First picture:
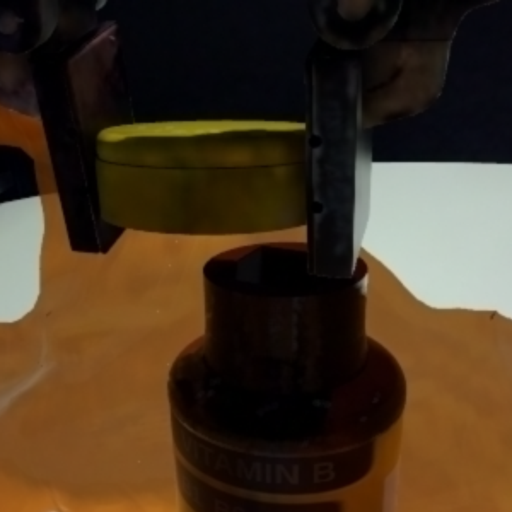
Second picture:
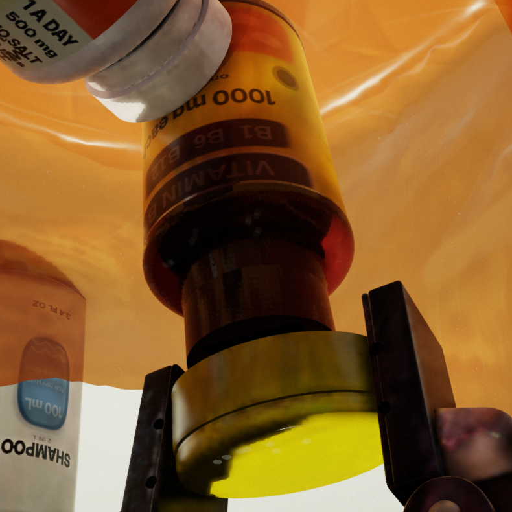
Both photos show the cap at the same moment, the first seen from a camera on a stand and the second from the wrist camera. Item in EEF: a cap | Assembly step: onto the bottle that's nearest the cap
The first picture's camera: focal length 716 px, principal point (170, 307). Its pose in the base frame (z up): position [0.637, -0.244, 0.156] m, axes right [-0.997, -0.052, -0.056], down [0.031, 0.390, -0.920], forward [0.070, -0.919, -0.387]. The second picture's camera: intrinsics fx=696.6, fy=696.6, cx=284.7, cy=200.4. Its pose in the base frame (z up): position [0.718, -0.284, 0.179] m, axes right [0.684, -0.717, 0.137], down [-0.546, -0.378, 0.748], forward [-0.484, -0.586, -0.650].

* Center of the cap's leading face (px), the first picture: (210, 211)
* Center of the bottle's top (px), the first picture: (284, 266)
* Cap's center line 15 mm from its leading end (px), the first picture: (211, 125)
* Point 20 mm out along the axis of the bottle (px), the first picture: (284, 167)
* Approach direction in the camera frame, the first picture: [0.06, 0.92, 0.39]
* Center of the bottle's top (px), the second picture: (263, 357)
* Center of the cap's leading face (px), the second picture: (282, 382)
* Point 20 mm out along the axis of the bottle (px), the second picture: (275, 449)
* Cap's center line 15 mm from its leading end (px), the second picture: (297, 466)
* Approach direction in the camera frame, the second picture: [-0.14, -0.75, 0.65]
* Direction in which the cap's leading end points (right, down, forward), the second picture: [-0.17, -0.79, 0.58]
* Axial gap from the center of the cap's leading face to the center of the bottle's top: 15 mm
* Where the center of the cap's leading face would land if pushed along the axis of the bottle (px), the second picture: (272, 311)
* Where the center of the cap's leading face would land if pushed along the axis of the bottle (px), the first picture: (213, 288)
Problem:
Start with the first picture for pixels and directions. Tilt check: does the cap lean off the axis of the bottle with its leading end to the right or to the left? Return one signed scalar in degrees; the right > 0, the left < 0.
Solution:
-1.7
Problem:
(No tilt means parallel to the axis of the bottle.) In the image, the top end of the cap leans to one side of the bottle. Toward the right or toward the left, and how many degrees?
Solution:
Toward the right, 1.7°
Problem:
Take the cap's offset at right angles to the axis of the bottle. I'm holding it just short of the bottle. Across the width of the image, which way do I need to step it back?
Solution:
To the right.
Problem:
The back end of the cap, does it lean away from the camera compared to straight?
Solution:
Yes
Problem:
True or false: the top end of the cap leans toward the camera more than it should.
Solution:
False
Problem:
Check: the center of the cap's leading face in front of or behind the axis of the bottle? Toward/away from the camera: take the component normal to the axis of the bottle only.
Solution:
In front
